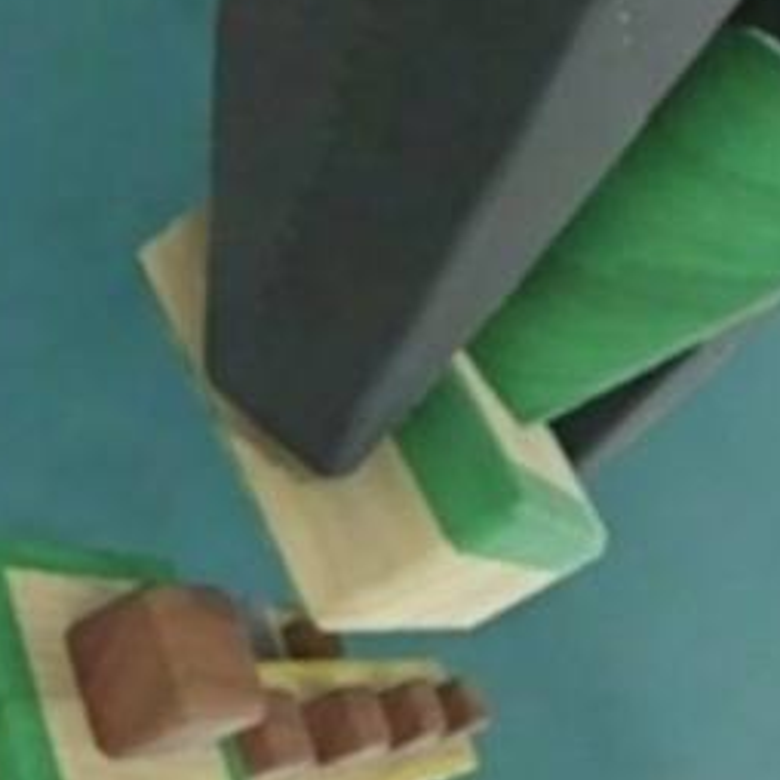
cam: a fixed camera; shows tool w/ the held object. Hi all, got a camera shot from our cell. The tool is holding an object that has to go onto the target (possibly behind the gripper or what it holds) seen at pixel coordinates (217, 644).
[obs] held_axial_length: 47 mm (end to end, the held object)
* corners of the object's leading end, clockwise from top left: [124, 253], [320, 351], [463, 631], [302, 638]

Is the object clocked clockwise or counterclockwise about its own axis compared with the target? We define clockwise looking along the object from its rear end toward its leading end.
counterclockwise

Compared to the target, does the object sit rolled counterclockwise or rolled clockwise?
counterclockwise
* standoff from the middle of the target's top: 16.1 mm

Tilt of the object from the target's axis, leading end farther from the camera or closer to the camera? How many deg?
1 deg closer

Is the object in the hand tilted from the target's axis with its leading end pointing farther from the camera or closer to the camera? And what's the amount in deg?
1 deg closer
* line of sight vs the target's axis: 59 deg

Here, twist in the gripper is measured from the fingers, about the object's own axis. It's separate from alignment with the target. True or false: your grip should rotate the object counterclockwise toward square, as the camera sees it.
False
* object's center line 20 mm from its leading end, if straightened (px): [529, 332]
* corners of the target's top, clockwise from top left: [151, 574], [234, 583], [278, 709], [198, 716]

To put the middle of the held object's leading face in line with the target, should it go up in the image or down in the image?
down

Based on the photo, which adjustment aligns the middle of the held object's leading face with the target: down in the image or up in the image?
down
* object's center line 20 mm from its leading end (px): [522, 320]
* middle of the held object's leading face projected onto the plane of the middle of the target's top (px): [167, 546]
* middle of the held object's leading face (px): [314, 458]

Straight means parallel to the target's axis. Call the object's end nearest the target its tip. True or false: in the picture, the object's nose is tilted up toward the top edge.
False

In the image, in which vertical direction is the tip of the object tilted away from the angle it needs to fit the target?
Down
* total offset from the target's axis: 9.7 mm
